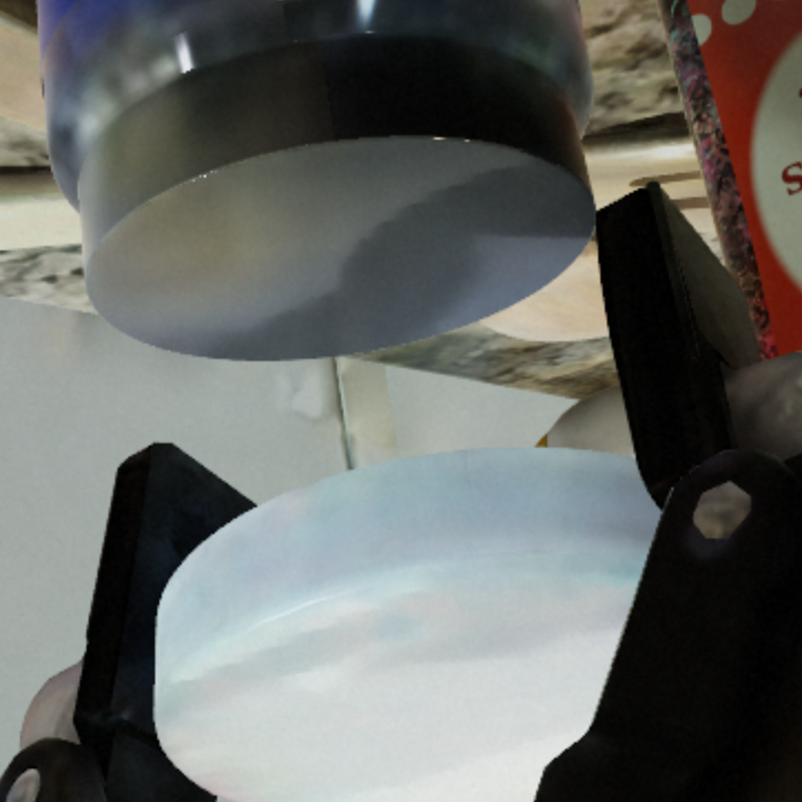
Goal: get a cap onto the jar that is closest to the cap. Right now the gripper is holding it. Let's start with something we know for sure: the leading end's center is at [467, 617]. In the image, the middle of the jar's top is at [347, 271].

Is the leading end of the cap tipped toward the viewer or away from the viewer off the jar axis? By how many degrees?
19 deg away

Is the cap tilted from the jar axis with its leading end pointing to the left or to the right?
Right

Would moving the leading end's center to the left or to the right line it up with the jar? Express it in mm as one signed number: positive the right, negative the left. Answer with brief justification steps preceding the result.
Leading end at [467, 617], jar at [347, 271]
Gap along the axis ≈ 39.7 mm
Pushed straight on, it lands at [409, 282]
Its miss has a component of 60.1 px to the right
Scale that way ≈ 8.58 px/mm
Offset = 60.1 / 8.58 = 7.0 mm
Final answer: -7.0

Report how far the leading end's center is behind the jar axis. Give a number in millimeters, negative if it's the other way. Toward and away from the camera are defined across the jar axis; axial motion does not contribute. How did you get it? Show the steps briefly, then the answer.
Leading end at [467, 617], jar at [347, 271]
Gap along the axis ≈ 39.7 mm
Pushed straight on, it lands at [409, 282]
Its miss has a component of 20.8 px away from the viewer
Scale that way ≈ 3.36 px/mm
Offset = 20.8 / 3.36 = 6.2 mm
Final answer: 6.2
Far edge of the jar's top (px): [365, 355]
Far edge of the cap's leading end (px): [476, 733]
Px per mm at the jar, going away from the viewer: 3.5
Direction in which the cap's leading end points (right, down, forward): [-0.08, -0.77, 0.64]
